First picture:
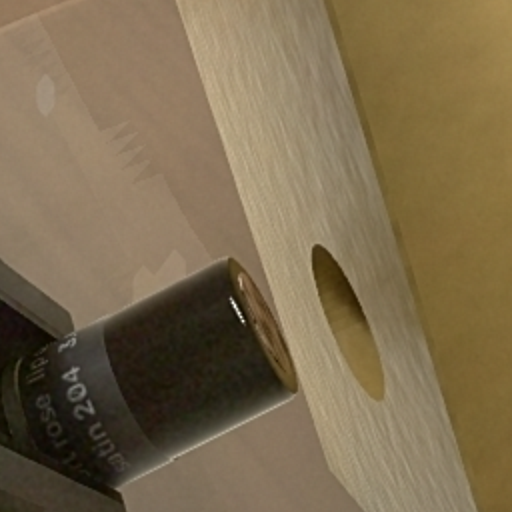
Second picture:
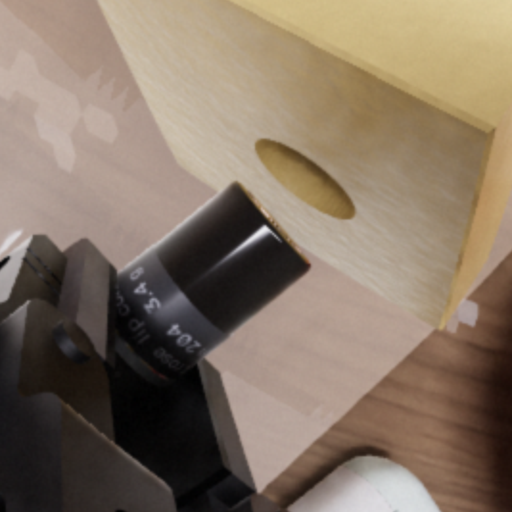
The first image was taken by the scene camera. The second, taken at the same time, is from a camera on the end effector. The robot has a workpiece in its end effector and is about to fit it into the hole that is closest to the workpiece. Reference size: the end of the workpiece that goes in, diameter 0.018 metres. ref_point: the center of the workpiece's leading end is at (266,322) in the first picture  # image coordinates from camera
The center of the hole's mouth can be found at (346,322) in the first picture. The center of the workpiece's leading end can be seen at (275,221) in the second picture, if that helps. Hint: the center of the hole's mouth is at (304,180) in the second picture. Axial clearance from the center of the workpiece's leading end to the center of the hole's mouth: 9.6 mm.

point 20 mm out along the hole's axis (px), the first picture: (191,387)
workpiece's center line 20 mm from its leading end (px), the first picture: (114,399)
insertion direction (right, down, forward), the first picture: [0.91, -0.34, 0.25]
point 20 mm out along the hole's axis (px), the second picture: (227,275)
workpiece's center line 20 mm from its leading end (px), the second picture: (175,304)
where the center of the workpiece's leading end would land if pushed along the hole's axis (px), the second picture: (313,174)
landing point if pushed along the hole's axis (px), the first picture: (341,291)
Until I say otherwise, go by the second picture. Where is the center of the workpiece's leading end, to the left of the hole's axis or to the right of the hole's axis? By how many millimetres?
1 mm right
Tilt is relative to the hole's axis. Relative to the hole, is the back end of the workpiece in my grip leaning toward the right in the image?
No
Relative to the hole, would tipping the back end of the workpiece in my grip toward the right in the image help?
Yes
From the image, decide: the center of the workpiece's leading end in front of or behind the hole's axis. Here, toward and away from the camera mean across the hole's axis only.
in front
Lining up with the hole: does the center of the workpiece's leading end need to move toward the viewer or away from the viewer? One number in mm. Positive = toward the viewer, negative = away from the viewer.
-5
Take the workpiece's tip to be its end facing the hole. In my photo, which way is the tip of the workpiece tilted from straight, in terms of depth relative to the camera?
Toward the camera
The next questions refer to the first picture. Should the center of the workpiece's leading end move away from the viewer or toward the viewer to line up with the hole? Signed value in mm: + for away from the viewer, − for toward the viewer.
4
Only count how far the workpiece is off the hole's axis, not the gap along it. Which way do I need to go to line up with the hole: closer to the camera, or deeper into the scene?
Deeper into the scene.
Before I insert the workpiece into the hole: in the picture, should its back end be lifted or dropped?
Lifted
